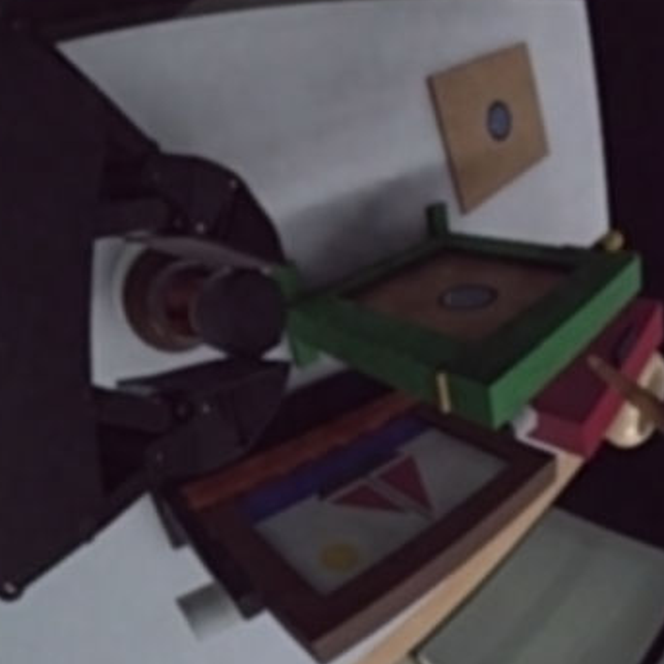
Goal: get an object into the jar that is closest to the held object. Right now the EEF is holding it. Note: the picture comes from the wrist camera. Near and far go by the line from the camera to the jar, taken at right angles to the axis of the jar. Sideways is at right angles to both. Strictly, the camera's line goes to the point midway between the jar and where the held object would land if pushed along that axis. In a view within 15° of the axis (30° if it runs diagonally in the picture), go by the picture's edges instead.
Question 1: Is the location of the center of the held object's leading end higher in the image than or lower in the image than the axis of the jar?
Higher

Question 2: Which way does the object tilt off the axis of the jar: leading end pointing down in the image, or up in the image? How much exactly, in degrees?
Down, 20°

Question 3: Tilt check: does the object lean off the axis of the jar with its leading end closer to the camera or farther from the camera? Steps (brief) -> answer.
Leading end at (208, 312)
20 mm back along its center line: (241, 313)
If it were straight, that would be at (228, 326)
The difference has a component of 6.4 px farther from the camera
At about 2.46 px/mm, that's 6.4 / 2.46 = 2.6 mm
Its rear end leans asin(2.6 / 20) = 7° that way, so its leading end points closer to the camera
Answer: Closer
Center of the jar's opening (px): (193, 307)
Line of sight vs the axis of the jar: 24°
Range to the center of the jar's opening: 21.4 cm
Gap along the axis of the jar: 10.4 mm
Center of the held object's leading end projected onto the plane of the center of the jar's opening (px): (198, 306)
